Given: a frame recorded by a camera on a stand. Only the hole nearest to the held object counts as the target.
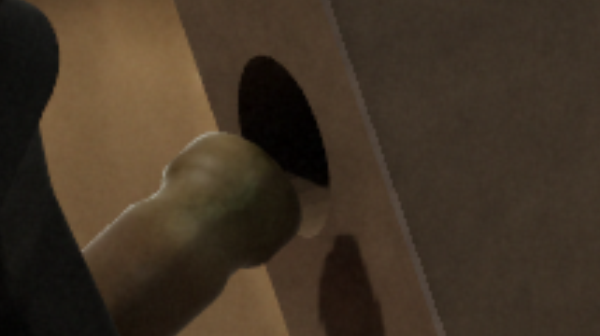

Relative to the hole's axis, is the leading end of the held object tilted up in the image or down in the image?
up
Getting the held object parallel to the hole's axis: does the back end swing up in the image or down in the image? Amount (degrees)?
up, 23 degrees
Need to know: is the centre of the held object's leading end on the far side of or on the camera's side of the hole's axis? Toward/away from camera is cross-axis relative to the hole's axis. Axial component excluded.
camera's side
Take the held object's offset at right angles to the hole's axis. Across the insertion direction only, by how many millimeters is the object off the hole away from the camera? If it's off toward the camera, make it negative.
-3.6 mm
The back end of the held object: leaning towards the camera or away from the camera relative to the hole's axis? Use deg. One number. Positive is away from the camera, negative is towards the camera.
-15
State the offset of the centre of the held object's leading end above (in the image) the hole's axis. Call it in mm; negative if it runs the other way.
-2.5
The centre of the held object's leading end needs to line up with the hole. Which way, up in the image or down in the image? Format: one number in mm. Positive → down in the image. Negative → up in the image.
-2.5
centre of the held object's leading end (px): (251, 181)
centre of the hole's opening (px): (283, 146)
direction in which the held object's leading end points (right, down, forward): [0.58, -0.58, 0.57]
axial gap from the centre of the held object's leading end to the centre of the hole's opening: 5.9 mm
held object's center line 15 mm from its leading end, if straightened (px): (115, 224)
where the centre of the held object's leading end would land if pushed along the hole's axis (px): (303, 165)
